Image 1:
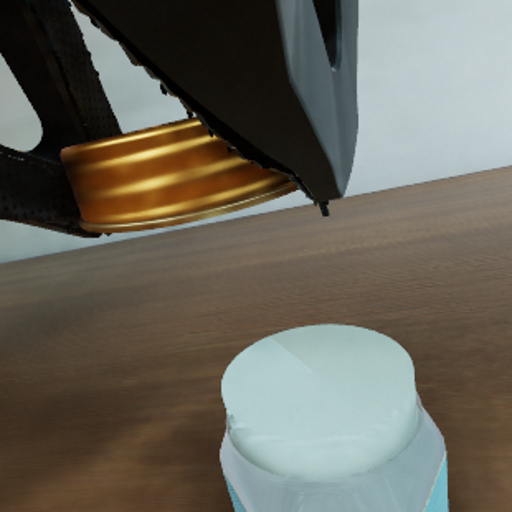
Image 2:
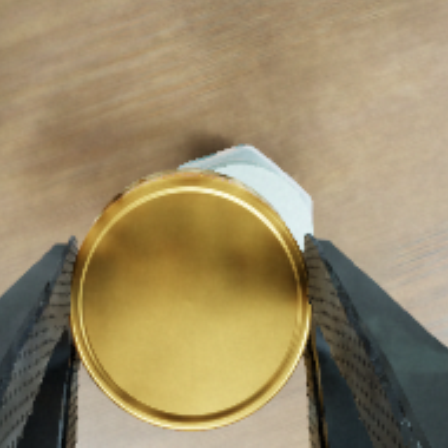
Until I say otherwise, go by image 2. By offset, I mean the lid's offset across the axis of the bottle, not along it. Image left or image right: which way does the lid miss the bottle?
Image left
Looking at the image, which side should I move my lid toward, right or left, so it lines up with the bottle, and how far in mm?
Right, 12.6 mm
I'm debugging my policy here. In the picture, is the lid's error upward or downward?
Downward
